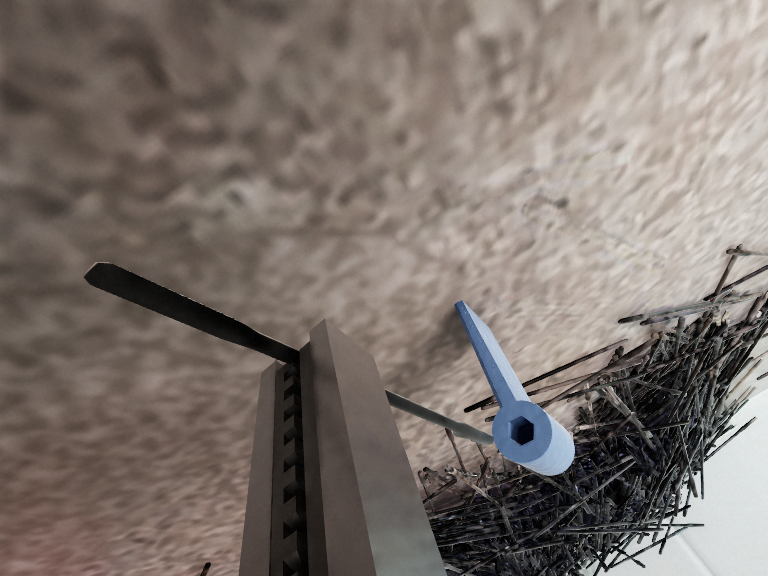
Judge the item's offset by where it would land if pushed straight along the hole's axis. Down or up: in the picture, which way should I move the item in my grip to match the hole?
up
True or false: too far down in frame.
True
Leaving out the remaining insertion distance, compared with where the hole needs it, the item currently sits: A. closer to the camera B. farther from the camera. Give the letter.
B
